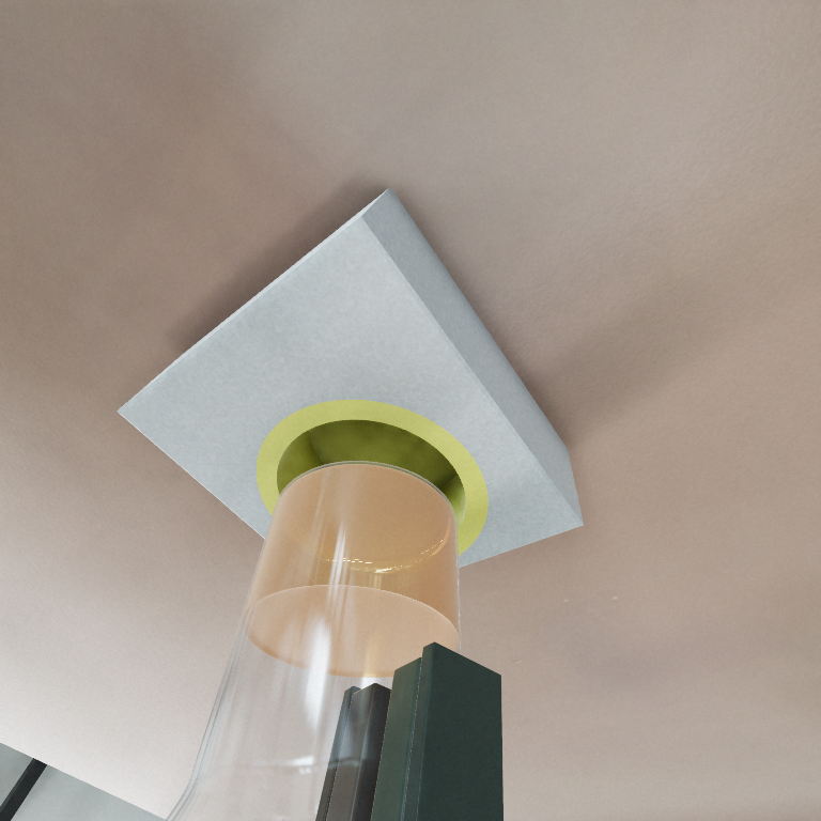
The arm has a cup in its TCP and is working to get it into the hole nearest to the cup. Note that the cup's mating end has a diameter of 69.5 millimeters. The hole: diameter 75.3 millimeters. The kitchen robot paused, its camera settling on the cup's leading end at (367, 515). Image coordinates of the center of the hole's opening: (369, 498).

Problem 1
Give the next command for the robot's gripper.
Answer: Swing the cup's tail end 7.3° left and 6.4° towards the camera, pivoting on its leading end. Shift the cup 4 mm towards the camera. Then push it straight in.
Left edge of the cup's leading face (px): (281, 500)
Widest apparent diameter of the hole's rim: 193 px
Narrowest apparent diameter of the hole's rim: 136 px
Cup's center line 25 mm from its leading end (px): (359, 574)
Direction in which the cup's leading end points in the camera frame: [0.04, -0.67, 0.74]
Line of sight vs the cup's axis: 54.9°
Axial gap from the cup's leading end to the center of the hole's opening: 5 mm
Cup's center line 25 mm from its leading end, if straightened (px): (351, 568)
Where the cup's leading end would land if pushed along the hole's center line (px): (369, 505)
